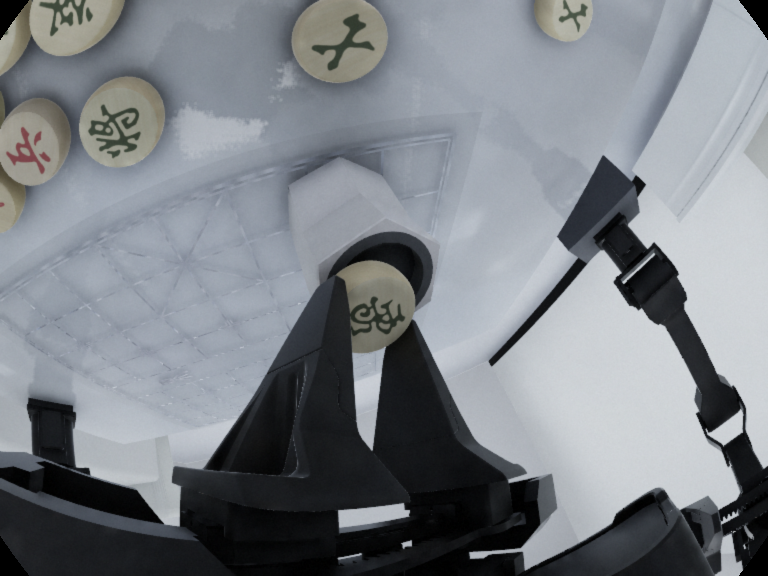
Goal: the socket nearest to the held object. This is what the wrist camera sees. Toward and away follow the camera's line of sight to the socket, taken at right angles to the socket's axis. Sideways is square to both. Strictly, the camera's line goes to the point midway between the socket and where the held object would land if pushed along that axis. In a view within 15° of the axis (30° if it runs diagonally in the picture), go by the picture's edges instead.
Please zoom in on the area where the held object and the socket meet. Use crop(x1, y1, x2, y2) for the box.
crop(240, 190, 440, 390)
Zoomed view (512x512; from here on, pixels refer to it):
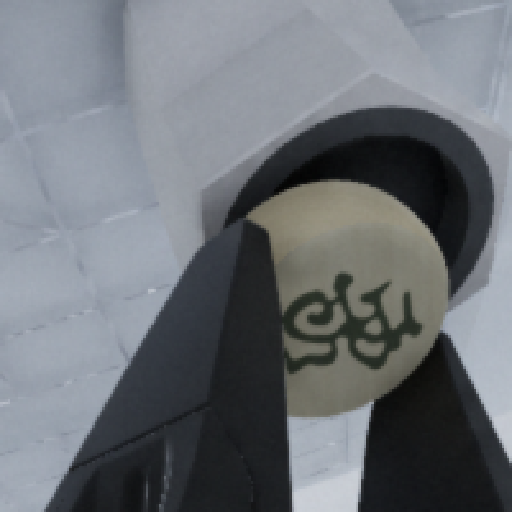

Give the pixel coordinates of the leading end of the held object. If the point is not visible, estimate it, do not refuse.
[311, 280]

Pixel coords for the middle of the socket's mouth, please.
[363, 244]

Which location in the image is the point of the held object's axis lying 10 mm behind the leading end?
[337, 315]

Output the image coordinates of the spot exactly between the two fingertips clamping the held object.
[322, 290]

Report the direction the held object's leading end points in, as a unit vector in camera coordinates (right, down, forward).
[-0.43, -0.49, 0.76]

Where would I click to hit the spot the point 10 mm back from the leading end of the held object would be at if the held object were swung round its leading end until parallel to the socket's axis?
[334, 319]

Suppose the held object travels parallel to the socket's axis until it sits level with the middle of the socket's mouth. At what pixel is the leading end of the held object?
[308, 274]

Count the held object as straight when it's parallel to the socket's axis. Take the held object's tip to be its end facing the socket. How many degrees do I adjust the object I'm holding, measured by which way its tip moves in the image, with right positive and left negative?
4°

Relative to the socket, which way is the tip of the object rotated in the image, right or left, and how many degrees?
Left, 4 degrees
